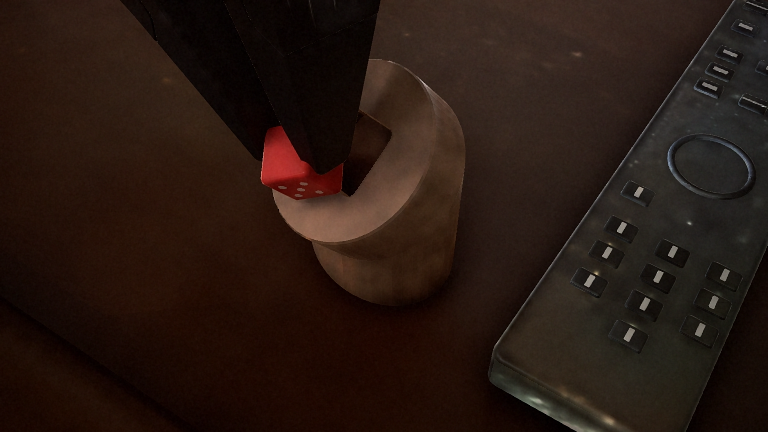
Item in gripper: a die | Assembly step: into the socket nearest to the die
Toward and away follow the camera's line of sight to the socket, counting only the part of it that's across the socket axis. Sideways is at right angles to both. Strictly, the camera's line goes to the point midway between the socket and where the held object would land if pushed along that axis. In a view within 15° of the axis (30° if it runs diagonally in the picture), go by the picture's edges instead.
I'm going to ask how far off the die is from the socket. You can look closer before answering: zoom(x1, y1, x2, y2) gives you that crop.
zoom(160, 40, 420, 300)
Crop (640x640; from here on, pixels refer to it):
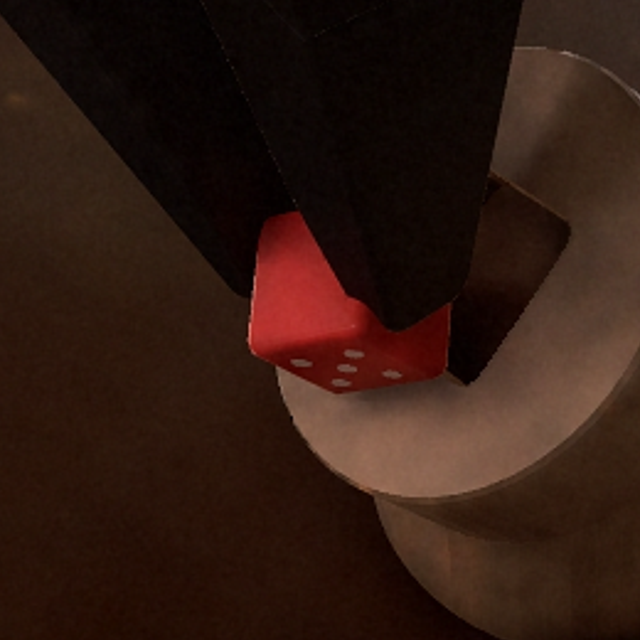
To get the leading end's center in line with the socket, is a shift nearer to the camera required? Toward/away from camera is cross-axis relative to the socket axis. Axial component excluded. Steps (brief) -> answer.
Leading end at (397, 322), socket at (460, 266)
Gap along the axis ≈ 0.7 mm
Pushed straight in, it lands at (401, 325)
Its miss has a component of 20.7 px further from the camera
Scale that way ≈ 7.73 px/mm
Offset = 20.7 / 7.73 = 2.7 mm
Answer: yes
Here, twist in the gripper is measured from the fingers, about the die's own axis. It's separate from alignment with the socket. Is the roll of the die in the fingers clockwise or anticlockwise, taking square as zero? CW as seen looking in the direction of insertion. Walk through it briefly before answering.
Across its leading end, its midline runs from (391, 391) to (402, 255)
Square in the fingers, that would run from (372, 390) to (421, 255)
So it's rolled about 19° anticlockwise
Answer: anticlockwise
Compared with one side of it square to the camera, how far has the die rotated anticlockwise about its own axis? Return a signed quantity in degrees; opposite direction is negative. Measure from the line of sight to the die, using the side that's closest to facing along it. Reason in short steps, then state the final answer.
Across its leading end, its midline runs from (391, 391) to (402, 255)
Square to the camera, that would run from (361, 385) to (432, 259)
So it's rolled about 32° anticlockwise
Answer: +32
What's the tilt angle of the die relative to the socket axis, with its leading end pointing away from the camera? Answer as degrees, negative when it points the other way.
0
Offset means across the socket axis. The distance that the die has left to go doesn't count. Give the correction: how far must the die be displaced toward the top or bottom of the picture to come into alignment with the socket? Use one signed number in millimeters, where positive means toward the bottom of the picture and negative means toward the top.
-7.8 mm
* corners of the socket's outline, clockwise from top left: (455, 145), (580, 226), (466, 395), (348, 305)
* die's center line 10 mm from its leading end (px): (334, 287)
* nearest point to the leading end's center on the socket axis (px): (456, 264)
